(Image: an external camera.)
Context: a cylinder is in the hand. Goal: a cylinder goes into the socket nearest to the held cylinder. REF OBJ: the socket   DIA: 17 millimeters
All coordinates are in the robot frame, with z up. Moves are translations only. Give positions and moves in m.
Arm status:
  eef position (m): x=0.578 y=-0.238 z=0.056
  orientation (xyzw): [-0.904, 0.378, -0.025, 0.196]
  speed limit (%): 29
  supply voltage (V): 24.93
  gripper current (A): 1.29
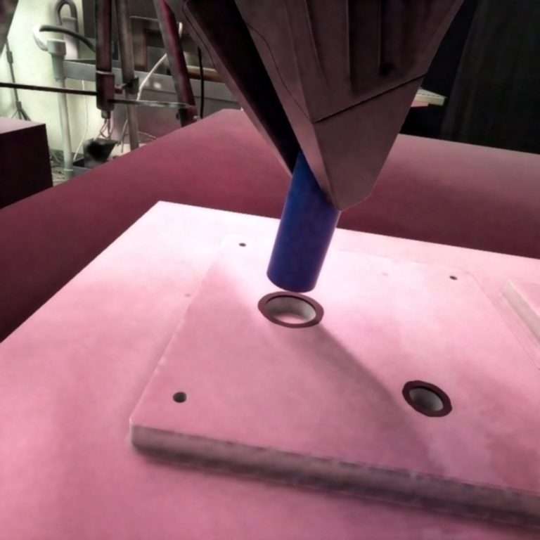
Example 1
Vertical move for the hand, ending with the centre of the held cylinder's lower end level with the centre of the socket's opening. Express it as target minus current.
x=0.000 y=0.000 z=-0.012
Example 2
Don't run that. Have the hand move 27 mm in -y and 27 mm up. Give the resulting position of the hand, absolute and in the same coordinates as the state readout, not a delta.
x=0.578 y=-0.265 z=0.083
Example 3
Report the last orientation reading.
[-0.904, 0.378, -0.025, 0.196]
